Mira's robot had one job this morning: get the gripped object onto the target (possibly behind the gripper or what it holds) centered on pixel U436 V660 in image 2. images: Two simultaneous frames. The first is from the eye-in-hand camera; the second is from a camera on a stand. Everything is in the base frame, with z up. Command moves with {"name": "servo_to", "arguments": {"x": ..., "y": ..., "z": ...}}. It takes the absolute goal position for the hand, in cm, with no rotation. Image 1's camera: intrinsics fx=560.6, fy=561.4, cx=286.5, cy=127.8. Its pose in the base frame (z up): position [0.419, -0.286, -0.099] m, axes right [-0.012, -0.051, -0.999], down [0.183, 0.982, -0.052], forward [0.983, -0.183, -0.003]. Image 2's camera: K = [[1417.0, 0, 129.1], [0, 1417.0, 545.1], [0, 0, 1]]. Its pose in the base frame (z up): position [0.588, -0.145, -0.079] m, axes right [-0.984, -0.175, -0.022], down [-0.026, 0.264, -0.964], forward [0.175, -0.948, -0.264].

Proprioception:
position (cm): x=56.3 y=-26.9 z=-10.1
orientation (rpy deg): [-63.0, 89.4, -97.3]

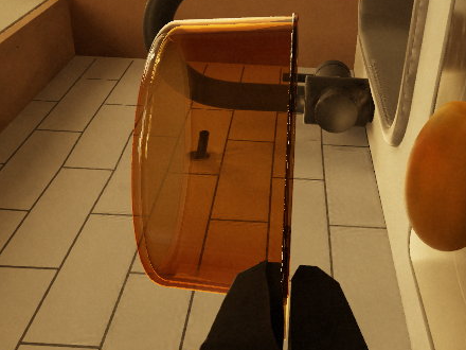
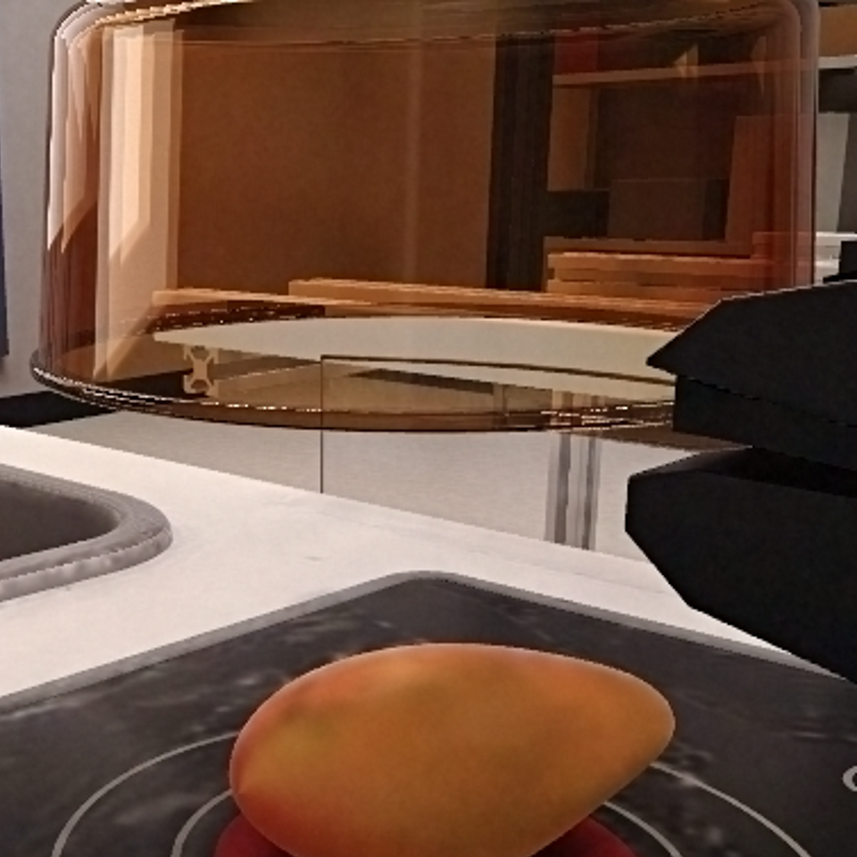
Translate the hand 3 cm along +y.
{"name": "servo_to", "arguments": {"x": 56.3, "y": -23.9, "z": -10.1}}
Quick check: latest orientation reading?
[-63.0, 89.4, -97.3]
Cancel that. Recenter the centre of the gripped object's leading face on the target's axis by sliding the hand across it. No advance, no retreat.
{"name": "servo_to", "arguments": {"x": 55.9, "y": -26.3, "z": -10.1}}
